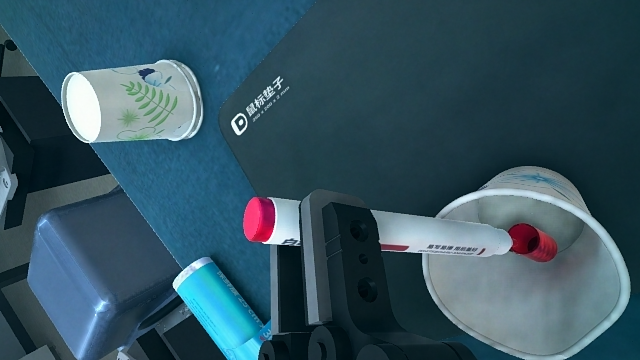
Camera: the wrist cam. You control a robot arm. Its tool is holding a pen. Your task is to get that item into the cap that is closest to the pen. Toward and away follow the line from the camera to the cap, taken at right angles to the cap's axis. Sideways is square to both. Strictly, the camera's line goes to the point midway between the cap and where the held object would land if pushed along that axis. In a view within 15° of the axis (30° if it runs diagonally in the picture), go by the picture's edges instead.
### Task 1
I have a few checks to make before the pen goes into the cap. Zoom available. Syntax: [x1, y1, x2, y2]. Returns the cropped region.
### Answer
[470, 200, 570, 300]
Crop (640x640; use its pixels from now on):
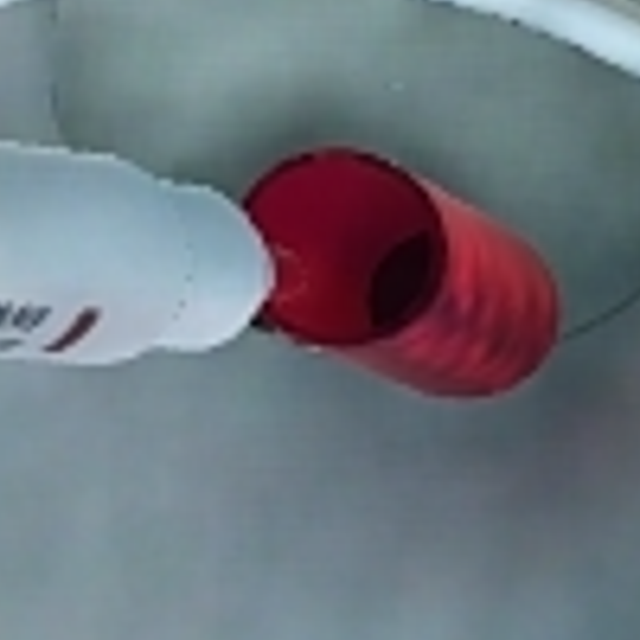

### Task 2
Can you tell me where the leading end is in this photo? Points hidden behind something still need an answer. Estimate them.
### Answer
(288, 276)

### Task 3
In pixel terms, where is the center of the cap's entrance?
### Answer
(334, 246)

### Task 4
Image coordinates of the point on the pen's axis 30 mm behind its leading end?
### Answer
(42, 252)

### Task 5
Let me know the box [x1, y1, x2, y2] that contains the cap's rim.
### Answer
[242, 160, 432, 335]

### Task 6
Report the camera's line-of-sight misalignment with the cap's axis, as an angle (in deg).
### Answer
19°

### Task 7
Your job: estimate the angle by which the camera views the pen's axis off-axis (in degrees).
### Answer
30°

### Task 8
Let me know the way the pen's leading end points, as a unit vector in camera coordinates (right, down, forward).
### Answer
[0.84, 0.14, 0.52]

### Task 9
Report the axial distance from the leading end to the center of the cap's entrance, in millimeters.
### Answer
7.3 mm

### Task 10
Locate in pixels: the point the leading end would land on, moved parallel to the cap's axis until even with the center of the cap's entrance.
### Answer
(321, 291)

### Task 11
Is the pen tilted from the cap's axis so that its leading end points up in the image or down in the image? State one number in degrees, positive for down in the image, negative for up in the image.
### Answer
-11

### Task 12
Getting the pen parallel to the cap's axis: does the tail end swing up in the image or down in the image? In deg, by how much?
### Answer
up, 11°

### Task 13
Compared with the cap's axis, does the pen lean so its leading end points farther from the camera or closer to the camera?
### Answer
closer

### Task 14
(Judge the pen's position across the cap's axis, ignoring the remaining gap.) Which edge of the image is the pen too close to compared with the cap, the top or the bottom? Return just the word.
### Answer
bottom

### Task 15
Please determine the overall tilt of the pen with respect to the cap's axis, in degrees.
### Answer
14°
